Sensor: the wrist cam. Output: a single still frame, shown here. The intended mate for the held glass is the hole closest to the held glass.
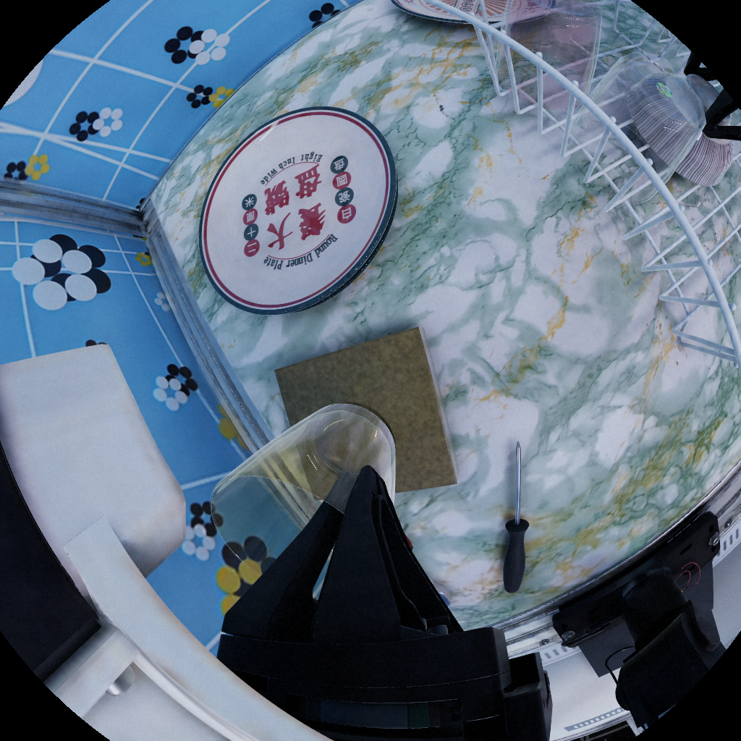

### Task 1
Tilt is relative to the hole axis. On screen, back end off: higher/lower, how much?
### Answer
Lower, 11°

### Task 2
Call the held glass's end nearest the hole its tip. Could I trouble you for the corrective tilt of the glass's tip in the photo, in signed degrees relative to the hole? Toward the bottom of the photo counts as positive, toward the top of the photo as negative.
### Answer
+11°

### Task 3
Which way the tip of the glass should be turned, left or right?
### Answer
It should be turned to the right.

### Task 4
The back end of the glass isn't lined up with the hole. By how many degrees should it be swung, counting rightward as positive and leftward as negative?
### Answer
-4°

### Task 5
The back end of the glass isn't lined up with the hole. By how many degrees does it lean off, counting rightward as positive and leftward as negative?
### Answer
+4°

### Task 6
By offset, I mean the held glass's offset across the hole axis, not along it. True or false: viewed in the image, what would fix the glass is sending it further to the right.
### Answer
False

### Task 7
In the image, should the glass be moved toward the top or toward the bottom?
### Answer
Bottom

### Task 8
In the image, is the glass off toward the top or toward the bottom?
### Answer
Top

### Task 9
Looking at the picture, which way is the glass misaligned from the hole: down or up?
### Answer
Up
